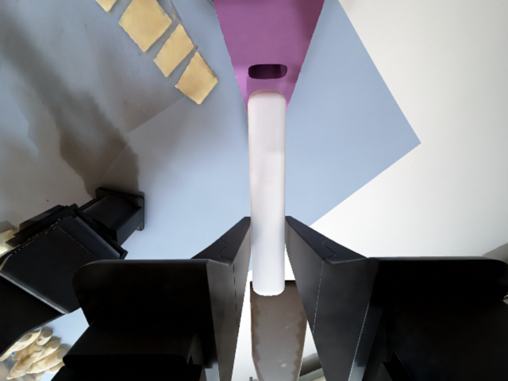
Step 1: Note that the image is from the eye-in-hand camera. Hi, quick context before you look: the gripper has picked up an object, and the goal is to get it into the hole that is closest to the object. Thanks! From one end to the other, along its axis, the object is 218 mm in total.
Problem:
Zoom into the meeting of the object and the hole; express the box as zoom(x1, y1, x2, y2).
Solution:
zoom(140, 0, 380, 240)
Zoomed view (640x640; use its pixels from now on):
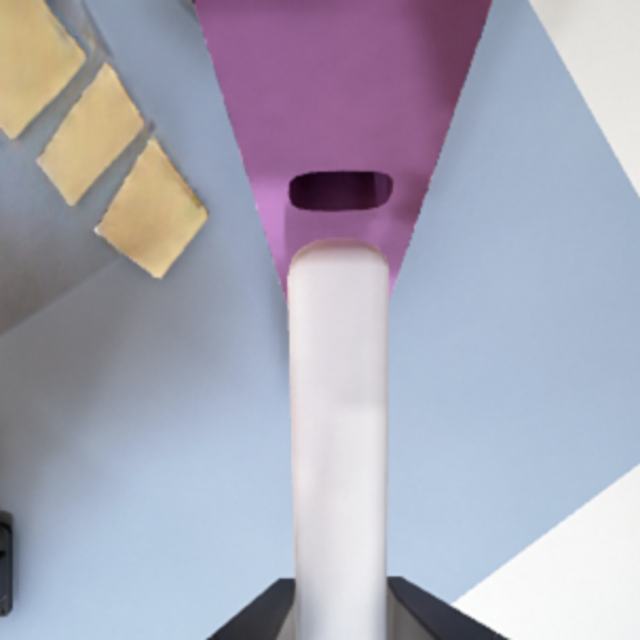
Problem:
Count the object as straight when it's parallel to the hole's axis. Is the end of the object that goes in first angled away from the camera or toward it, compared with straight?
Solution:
toward
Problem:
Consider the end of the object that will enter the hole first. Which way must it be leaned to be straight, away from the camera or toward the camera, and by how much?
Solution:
Away from the camera, 3.2°
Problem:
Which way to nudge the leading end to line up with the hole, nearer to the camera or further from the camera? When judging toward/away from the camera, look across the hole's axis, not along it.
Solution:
further
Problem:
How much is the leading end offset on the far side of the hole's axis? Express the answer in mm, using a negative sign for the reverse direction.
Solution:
-3.8
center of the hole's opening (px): (340, 192)
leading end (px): (337, 240)
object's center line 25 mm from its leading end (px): (338, 372)
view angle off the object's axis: 69.9°
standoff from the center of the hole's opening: 10.9 mm
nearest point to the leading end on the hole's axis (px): (340, 249)
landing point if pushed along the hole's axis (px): (337, 181)
